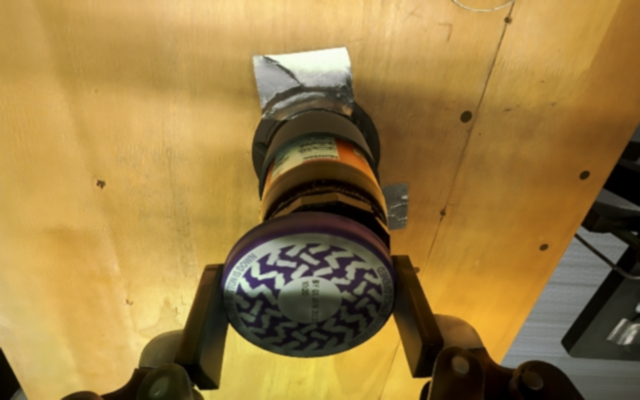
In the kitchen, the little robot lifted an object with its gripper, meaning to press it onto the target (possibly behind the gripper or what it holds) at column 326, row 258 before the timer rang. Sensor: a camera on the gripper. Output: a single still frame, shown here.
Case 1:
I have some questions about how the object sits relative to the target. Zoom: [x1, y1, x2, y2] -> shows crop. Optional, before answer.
[70, 60, 410, 400]
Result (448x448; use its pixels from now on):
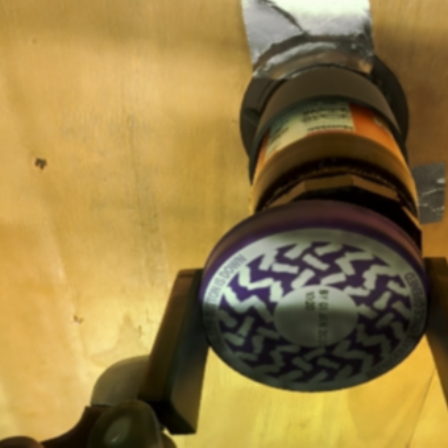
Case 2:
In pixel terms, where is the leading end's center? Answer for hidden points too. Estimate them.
[315, 295]
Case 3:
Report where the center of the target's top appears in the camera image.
[338, 260]
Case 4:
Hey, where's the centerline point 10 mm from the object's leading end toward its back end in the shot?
[316, 320]
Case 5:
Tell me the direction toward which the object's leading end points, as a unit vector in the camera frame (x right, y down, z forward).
[-0.04, -0.48, 0.88]
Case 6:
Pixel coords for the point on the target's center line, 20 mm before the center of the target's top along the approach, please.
[342, 301]
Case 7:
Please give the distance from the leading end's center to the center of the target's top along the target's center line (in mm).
21 mm
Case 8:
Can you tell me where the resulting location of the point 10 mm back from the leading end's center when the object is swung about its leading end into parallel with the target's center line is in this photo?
[316, 320]
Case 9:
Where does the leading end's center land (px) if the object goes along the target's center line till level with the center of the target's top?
[314, 251]
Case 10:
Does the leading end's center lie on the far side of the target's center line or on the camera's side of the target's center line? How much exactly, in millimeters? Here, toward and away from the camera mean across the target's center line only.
Camera's side, 5 mm
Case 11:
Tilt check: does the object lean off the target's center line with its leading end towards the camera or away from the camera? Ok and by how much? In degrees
Towards, 1.0°
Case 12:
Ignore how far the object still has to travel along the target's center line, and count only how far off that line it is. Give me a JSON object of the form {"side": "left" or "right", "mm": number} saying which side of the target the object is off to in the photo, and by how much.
{"side": "left", "mm": 8}
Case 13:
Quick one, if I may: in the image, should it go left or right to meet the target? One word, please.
right
